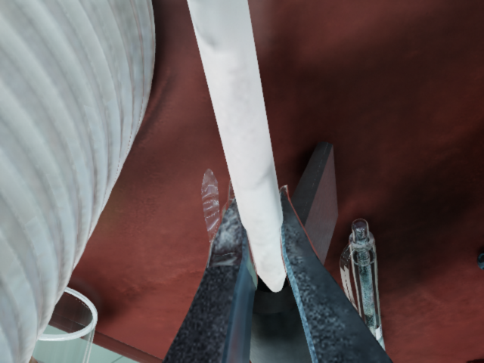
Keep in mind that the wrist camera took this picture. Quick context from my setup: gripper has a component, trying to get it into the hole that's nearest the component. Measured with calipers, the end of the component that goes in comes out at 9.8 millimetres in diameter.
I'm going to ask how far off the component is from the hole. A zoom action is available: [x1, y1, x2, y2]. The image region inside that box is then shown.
[190, 200, 350, 360]
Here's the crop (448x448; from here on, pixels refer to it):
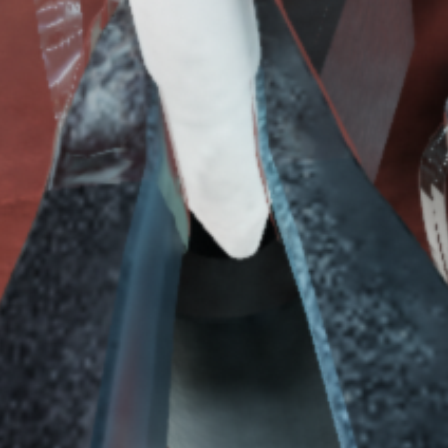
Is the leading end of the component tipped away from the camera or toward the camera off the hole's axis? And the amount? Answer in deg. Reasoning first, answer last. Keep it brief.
Leading end at (240, 243)
20 mm back along its center line: (214, 113)
If it were straight, that would be at (212, 111)
The difference has a component of 1.8 px toward the camera
At about 8.8 px/mm, that's 1.8 / 8.8 = 0.2 mm
Its rear end leans asin(0.2 / 20) = 1° that way, so its leading end points away from the camera
Answer: away, 1 deg
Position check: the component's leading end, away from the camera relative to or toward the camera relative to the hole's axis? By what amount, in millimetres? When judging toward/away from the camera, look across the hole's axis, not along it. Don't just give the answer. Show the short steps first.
Leading end at (240, 243), hole at (227, 205)
Gap along the axis ≈ 2.4 mm
Pushed straight in, it lands at (244, 257)
Its miss has a component of 54.1 px toward the camera
Scale that way ≈ 8.35 px/mm
Offset = 54.1 / 8.35 = 6.5 mm
Answer: toward, 6.5 mm
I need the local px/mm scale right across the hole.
10.0
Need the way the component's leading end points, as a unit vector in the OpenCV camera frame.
[0.16, 0.70, 0.70]
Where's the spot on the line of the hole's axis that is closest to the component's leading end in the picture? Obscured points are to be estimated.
(224, 191)
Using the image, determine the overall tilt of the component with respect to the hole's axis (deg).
1 deg
